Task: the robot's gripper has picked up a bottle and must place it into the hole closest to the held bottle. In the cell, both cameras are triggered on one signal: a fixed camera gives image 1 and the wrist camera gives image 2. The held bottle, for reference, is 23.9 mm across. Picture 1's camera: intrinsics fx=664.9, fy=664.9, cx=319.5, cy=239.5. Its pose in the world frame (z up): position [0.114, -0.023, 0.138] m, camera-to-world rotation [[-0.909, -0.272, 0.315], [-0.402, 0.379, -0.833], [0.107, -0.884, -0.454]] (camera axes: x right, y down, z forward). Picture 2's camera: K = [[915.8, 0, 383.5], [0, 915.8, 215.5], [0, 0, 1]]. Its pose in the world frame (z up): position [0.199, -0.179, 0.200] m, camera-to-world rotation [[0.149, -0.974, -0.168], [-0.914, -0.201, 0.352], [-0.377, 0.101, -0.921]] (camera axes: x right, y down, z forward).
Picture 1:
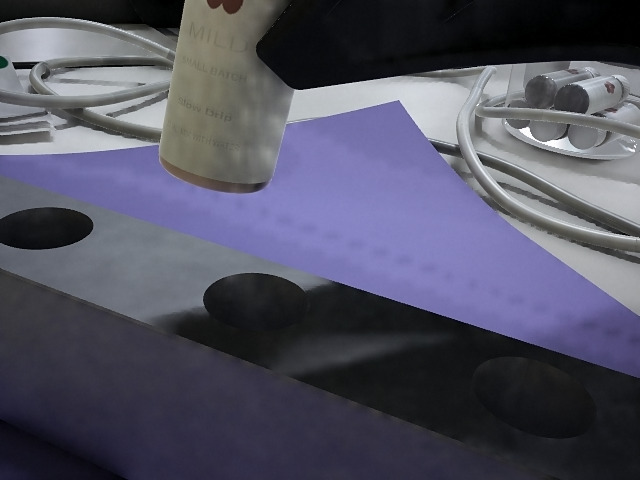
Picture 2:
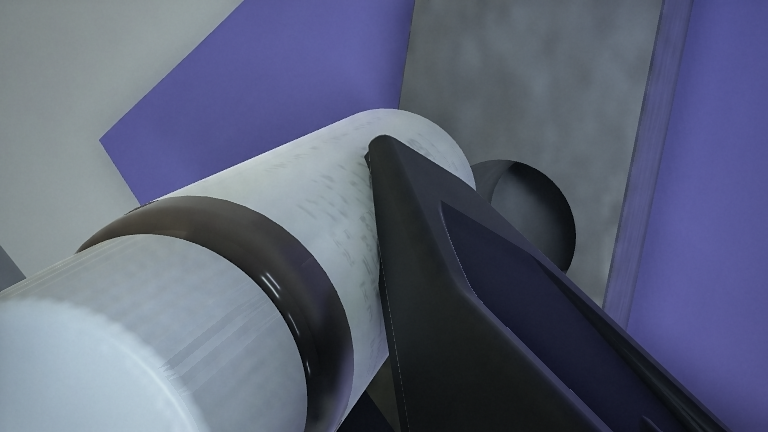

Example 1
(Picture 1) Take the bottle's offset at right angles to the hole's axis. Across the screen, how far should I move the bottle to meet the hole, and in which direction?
10.9 mm to the right
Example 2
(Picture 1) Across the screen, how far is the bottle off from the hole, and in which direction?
10.9 mm to the left
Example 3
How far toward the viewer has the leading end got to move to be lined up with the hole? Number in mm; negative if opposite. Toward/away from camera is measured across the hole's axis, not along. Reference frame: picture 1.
-3.1
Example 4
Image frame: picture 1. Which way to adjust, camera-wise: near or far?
Far.
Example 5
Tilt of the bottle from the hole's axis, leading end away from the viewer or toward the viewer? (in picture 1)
toward
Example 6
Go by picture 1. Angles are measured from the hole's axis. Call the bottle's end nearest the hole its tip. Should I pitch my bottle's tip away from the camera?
Yes.
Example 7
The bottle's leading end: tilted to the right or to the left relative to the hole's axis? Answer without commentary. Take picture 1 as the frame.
left
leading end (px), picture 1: (214, 174)
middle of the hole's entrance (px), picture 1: (256, 299)
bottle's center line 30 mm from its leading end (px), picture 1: (245, 28)
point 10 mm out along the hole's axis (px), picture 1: (259, 263)
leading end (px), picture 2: (393, 193)
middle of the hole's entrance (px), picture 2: (500, 234)
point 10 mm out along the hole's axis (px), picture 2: (484, 242)
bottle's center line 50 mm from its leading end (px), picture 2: (245, 314)
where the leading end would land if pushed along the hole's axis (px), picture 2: (463, 178)
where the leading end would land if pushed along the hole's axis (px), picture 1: (209, 305)
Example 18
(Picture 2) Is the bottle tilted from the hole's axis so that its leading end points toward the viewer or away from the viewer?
away
